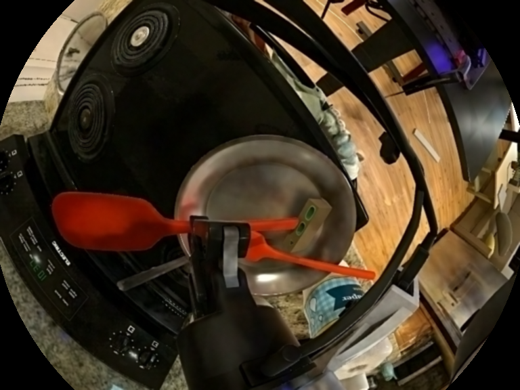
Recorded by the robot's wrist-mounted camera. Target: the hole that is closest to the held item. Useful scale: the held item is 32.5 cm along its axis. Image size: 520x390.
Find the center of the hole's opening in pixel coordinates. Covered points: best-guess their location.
(300, 228)
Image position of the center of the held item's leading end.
(296, 223)
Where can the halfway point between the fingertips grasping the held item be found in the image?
(197, 225)
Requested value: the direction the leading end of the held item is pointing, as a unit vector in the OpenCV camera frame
[0.83, 0.05, 0.55]
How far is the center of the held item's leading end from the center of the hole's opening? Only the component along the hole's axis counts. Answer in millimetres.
Unclear at this size: roughly 0 to 21 mm. A closer look would help.
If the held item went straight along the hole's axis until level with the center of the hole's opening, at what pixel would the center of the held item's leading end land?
(300, 222)
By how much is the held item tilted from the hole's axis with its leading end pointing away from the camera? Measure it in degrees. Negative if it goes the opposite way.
-4.4
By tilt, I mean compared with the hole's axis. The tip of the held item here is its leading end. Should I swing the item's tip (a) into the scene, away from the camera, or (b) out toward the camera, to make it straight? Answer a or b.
a
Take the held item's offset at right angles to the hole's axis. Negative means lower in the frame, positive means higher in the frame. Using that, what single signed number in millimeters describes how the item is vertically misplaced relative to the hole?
+9.2 mm
